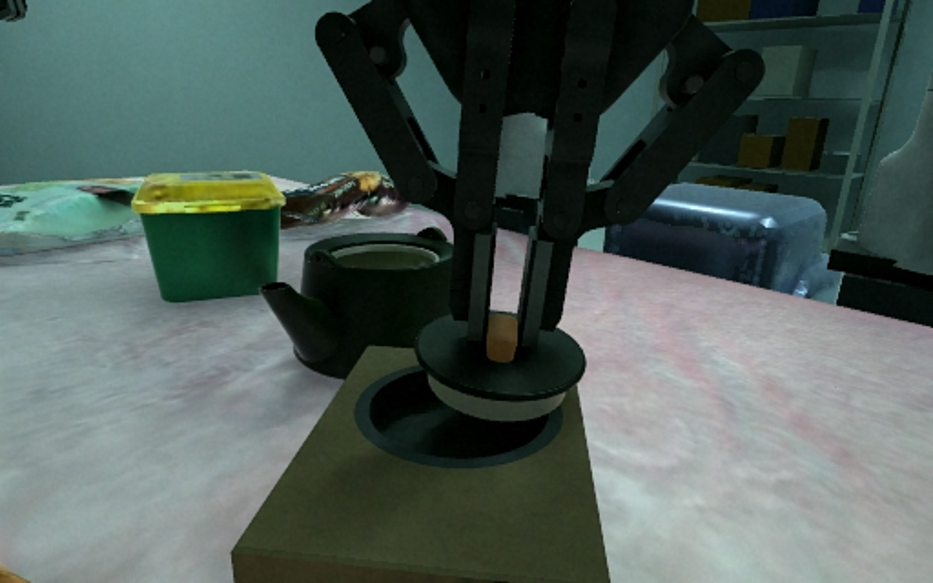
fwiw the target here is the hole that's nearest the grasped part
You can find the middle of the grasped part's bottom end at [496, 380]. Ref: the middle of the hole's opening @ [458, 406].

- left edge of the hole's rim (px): [370, 401]
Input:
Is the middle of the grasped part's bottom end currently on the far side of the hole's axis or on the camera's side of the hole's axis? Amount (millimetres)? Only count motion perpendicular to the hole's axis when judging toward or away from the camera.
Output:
far side, 12.4 mm
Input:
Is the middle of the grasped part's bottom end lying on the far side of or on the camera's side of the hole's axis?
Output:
far side
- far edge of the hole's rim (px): [462, 367]
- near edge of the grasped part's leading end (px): [496, 422]
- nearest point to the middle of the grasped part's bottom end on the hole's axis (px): [459, 395]
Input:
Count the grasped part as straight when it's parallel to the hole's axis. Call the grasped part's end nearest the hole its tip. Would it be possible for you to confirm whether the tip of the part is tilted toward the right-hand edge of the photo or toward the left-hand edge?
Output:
It is tilted toward the left-hand edge.
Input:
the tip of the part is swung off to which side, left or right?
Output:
left
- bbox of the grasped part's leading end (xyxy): [427, 346, 565, 422]
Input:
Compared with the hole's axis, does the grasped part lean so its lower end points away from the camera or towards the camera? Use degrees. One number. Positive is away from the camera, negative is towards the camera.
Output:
5
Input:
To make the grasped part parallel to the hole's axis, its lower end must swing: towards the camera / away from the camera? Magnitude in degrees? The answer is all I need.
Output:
towards, 5 deg
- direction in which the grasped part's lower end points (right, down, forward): [-0.08, 0.91, 0.40]
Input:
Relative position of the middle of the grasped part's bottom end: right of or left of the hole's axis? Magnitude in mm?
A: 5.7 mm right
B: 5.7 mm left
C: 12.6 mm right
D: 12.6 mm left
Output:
C
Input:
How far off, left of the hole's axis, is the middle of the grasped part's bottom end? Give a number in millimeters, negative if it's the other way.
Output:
-12.6
